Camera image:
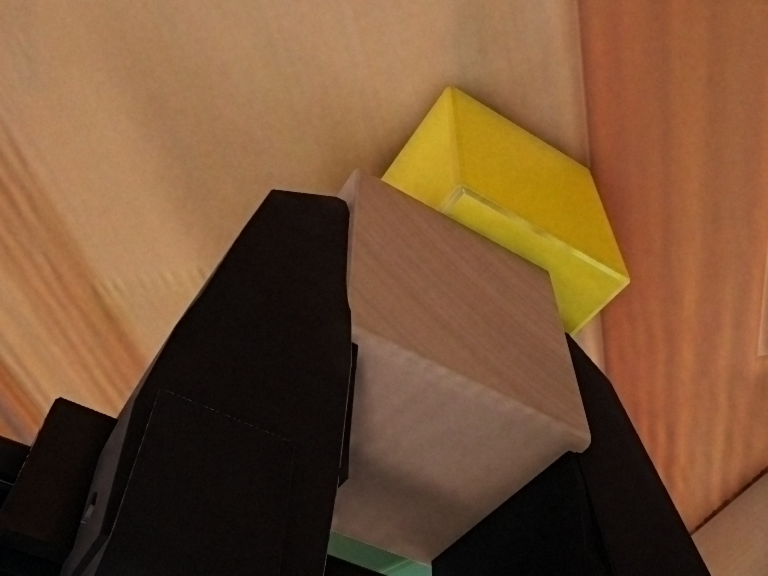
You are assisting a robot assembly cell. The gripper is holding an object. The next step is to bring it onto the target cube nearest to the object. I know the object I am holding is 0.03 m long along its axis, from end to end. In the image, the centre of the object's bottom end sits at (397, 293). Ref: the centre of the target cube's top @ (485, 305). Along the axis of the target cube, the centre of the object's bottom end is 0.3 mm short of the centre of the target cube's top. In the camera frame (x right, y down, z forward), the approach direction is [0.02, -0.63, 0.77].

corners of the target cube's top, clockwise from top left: (460, 182), (636, 282), (506, 403), (344, 328)
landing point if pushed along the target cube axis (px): (397, 291)
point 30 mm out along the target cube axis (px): (509, 485)
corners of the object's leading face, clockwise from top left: (357, 163), (549, 268), (428, 395), (253, 316)

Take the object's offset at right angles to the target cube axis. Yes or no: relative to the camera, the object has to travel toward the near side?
No

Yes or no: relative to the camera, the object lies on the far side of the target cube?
No

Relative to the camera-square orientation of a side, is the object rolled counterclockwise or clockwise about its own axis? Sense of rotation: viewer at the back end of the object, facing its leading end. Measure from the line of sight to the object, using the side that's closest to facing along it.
clockwise

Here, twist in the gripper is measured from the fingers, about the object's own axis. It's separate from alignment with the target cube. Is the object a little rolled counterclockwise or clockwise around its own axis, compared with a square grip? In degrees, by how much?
0.7° counterclockwise
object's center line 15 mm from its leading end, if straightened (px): (396, 371)
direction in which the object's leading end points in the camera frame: [0.02, -0.62, 0.78]

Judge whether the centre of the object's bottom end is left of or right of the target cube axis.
left

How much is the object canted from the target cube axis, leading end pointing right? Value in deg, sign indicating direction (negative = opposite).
-0.3
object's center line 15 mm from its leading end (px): (397, 370)
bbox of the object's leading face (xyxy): [253, 163, 549, 395]
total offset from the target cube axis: 12.6 mm
